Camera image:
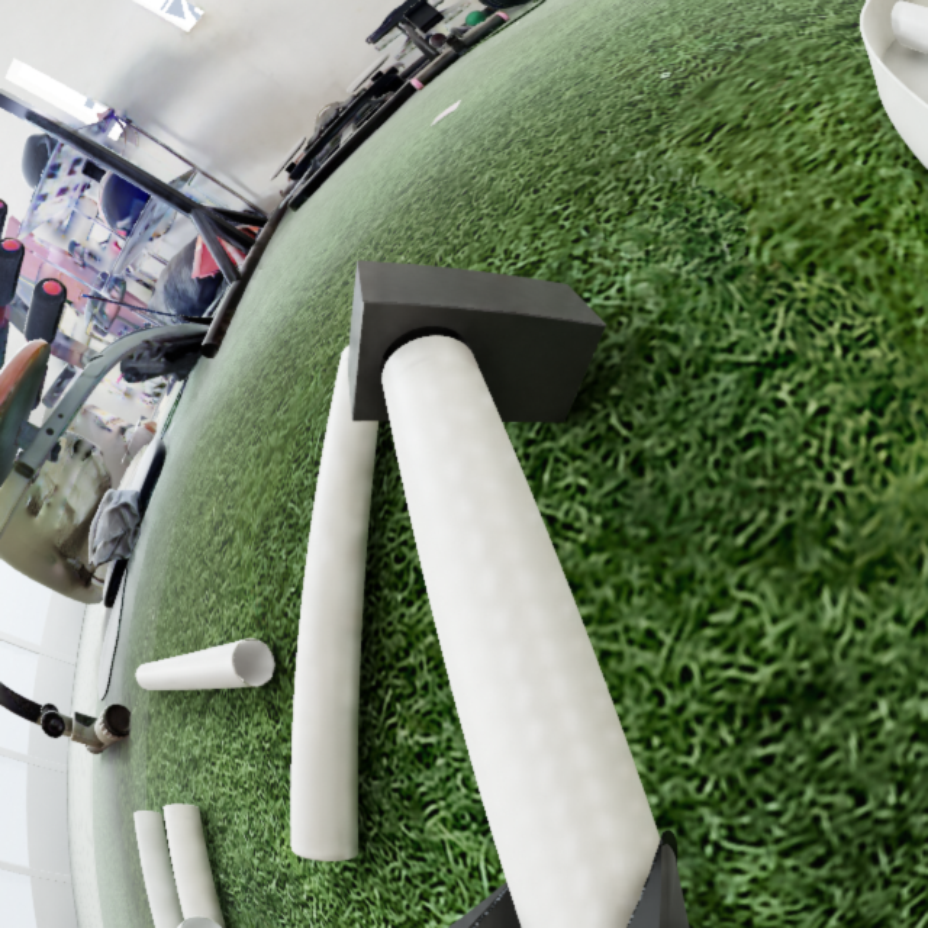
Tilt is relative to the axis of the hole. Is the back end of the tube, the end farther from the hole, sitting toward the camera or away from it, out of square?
Away from it
